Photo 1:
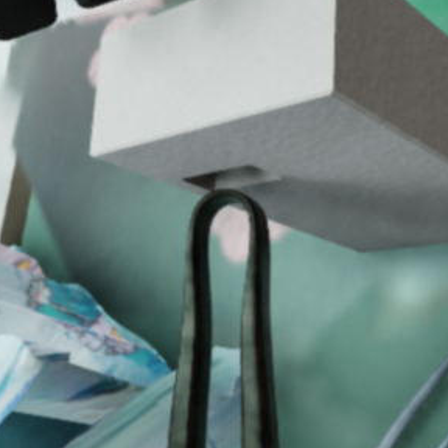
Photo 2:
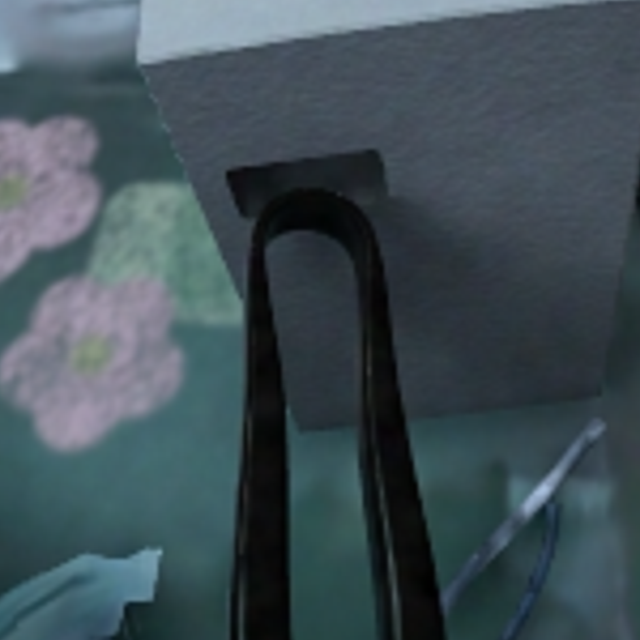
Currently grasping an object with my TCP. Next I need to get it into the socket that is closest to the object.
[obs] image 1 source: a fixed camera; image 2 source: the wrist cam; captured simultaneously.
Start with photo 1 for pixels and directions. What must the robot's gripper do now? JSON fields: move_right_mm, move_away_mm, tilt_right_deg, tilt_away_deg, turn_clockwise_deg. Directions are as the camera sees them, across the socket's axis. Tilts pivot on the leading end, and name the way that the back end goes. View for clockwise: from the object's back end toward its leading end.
{"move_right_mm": 0.1, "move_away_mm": -0.2, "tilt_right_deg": -2, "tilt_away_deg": -2, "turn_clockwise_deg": -18}
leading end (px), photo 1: (229, 191)
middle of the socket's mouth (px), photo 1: (230, 178)
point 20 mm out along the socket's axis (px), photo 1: (225, 265)
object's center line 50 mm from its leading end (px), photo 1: (224, 419)
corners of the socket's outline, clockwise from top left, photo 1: (179, 179), (250, 164), (283, 178), (213, 191)
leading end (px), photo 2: (308, 203)
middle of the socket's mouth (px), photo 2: (308, 185)
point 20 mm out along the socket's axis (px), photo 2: (314, 311)
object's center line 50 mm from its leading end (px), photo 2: (332, 571)
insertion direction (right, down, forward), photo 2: [-0.05, -0.85, 0.52]
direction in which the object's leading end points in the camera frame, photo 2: [-0.06, -0.87, 0.48]
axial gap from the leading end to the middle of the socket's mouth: 3.0 mm
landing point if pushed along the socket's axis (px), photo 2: (307, 186)
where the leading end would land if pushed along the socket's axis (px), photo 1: (230, 179)

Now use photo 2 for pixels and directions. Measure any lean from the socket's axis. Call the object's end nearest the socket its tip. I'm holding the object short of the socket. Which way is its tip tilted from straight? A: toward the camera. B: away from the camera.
A
